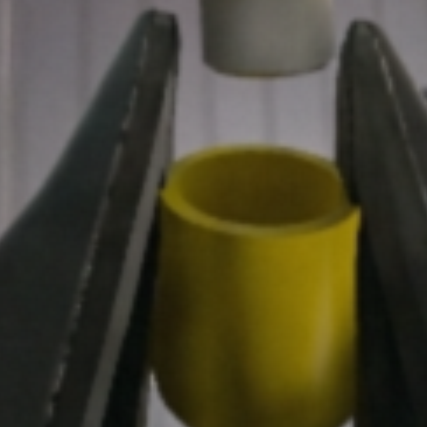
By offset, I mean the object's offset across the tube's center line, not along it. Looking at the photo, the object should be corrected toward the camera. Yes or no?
No

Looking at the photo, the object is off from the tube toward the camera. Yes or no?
Yes

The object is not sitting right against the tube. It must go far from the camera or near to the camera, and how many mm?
Far from the camera, by 12 mm.

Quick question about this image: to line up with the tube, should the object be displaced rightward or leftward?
It should be displaced rightward.

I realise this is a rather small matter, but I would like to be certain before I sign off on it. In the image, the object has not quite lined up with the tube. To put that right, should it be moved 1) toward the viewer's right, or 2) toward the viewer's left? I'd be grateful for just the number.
1

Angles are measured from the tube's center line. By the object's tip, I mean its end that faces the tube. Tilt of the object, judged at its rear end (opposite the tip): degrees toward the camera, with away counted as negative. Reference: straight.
-1.9°

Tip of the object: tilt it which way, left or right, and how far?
4.0° to the left
